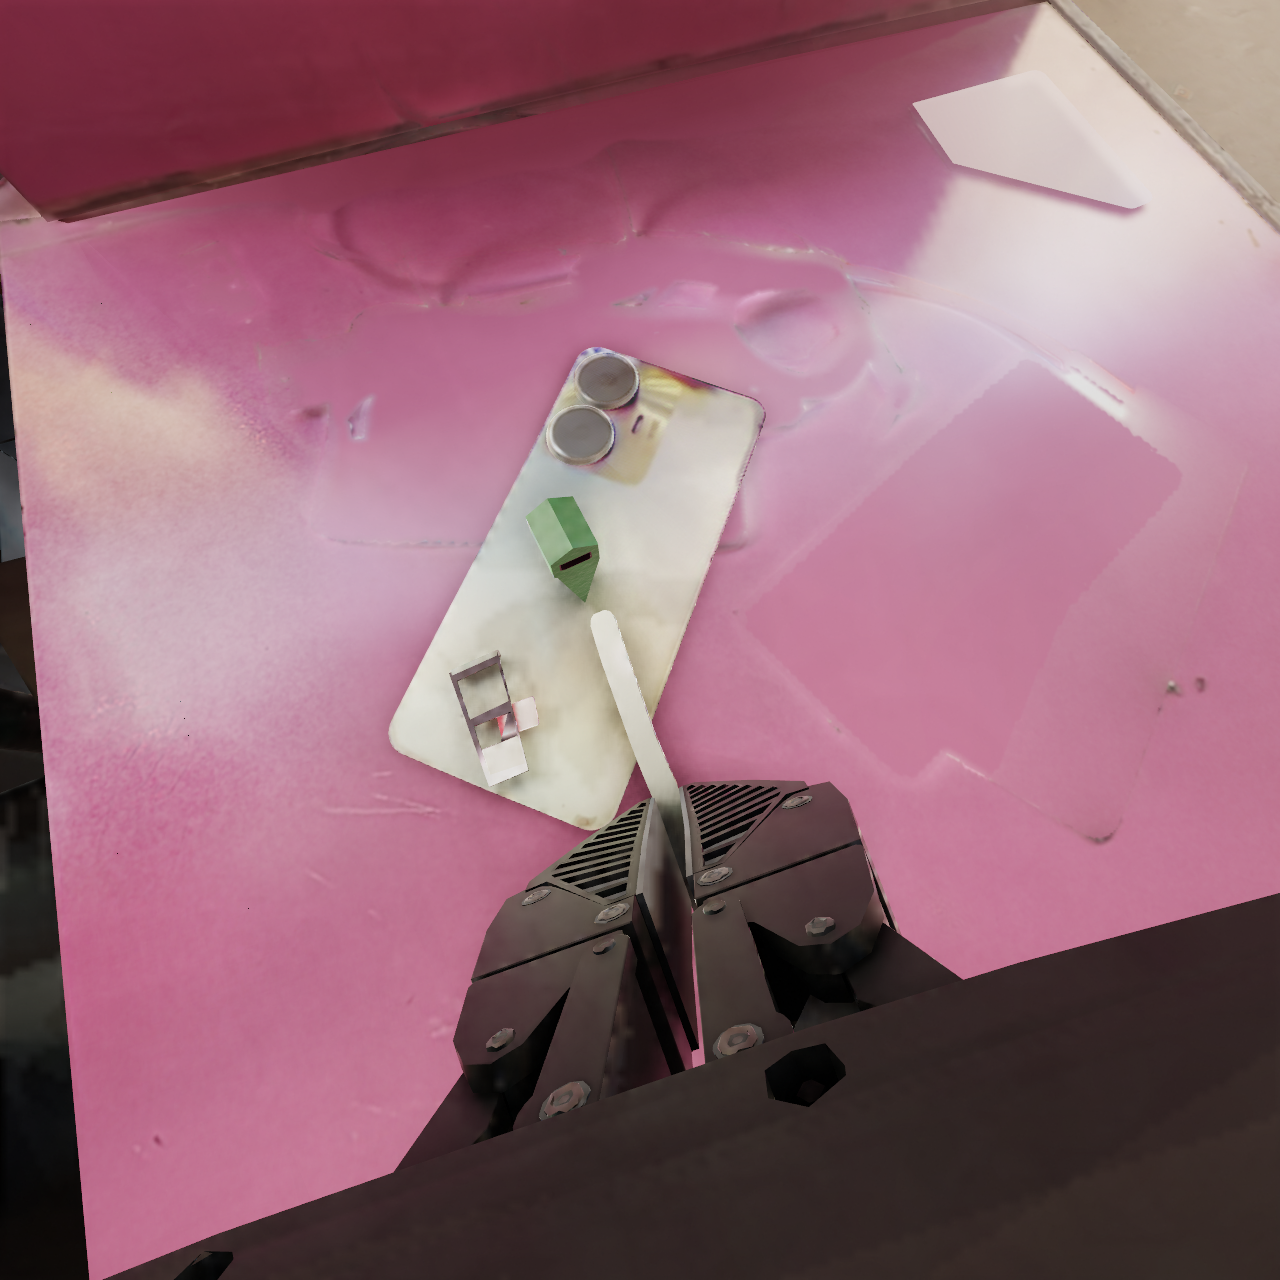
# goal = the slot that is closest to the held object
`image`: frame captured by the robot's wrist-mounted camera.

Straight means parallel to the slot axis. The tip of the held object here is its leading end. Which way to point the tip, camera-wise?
Away from the camera.
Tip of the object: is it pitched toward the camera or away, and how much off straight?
Toward, 5°
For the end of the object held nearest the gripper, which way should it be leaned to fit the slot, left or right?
right
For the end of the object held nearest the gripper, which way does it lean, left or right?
left
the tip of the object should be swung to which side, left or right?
left
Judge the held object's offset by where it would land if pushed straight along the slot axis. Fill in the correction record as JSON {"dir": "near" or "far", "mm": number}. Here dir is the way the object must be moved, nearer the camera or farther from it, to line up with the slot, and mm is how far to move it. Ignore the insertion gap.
{"dir": "near", "mm": 2.4}
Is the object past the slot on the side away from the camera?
Yes
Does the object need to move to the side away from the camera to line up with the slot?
No
